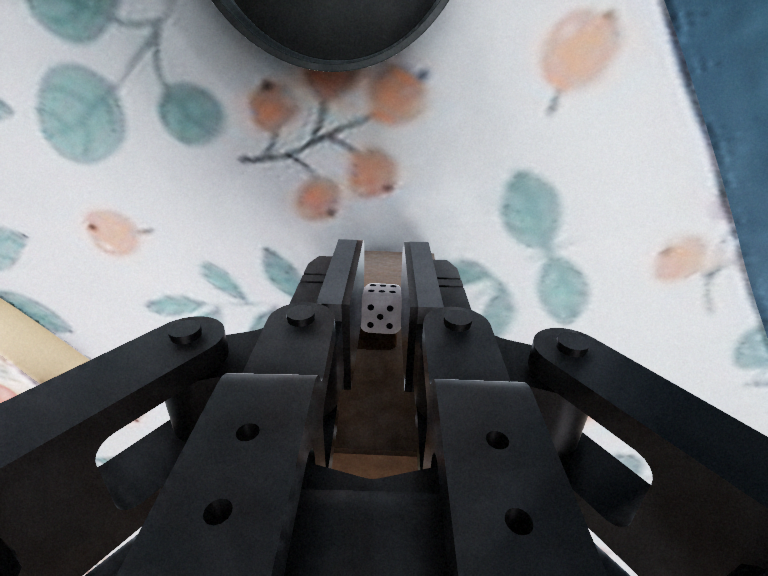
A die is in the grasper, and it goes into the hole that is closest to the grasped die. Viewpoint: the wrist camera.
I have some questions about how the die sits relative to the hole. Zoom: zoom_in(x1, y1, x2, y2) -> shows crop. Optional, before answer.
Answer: zoom_in(310, 240, 440, 370)
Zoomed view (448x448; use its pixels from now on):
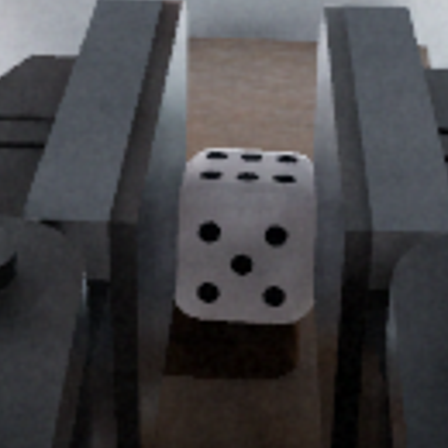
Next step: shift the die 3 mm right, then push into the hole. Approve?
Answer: Not yet. That move goes the wrong way. Swing the die's tail end 9° to the near side, pivoting on its leading end. Turn it 3° counterclockwise, as seen from its tail end. Shift the die 3 mm left. Then guide it straight in.
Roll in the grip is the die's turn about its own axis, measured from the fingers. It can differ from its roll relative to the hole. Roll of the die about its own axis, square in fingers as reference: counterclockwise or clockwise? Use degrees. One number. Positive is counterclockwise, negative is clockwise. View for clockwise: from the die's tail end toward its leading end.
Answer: -4
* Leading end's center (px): (246, 299)
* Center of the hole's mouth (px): (216, 326)
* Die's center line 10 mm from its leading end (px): (249, 191)
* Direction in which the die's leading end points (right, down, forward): [-0.03, 0.93, 0.36]
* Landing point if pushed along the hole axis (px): (245, 326)
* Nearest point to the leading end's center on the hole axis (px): (216, 299)
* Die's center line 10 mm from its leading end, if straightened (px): (249, 199)
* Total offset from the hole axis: 3 mm
